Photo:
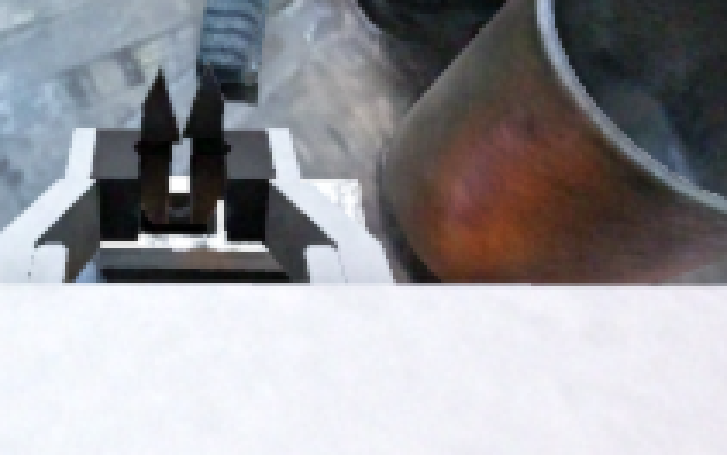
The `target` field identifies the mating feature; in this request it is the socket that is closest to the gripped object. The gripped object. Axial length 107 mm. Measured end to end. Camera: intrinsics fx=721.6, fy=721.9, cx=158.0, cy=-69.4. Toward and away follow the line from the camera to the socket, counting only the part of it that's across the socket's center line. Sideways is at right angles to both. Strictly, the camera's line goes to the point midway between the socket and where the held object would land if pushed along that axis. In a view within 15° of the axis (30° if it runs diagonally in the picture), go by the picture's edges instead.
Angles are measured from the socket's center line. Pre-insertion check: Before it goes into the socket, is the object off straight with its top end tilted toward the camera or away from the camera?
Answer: Its top end is tilted 2° toward the camera.
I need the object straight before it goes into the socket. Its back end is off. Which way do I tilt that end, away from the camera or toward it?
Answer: Away from the camera.
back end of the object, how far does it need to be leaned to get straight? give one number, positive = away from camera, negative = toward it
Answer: +2°
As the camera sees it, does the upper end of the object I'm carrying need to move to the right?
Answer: Yes
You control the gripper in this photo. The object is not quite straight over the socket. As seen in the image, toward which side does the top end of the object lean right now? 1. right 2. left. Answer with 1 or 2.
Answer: 2
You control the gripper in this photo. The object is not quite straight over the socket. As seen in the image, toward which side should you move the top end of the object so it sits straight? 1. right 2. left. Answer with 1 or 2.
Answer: 1
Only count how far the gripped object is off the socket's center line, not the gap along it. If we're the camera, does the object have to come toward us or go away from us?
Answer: away from us
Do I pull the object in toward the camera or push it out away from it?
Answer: Push it out away from the camera, 2.2 mm.
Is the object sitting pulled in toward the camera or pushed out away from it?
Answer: Pulled in toward the camera, 2.2 mm.
